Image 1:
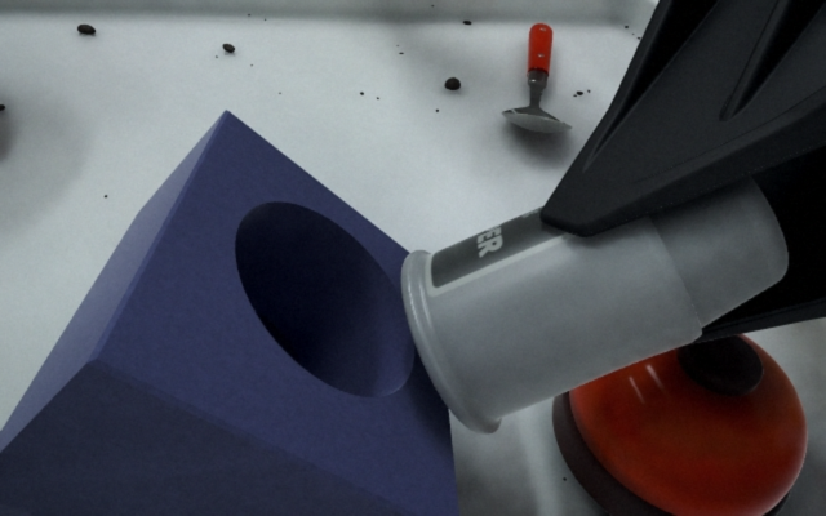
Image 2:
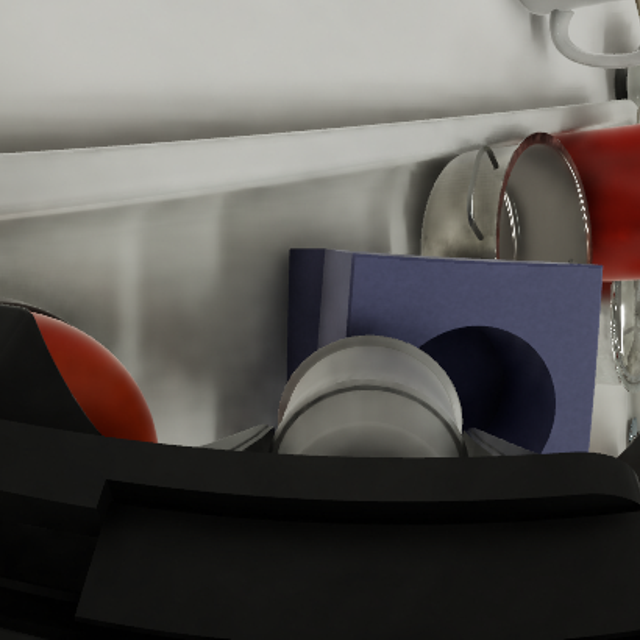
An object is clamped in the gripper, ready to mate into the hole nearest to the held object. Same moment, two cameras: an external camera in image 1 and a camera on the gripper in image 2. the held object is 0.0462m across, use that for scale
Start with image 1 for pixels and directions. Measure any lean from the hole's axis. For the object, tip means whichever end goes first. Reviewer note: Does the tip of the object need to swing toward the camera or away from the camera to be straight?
The tip needs to swing 7° away from the camera.
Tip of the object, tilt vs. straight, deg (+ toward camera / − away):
7°
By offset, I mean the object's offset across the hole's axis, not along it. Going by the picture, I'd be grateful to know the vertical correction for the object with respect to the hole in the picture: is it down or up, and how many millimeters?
Up, 24.6 mm
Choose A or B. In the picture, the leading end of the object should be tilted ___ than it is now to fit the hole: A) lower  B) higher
A
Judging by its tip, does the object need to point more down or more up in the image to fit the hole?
down
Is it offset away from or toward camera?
Away
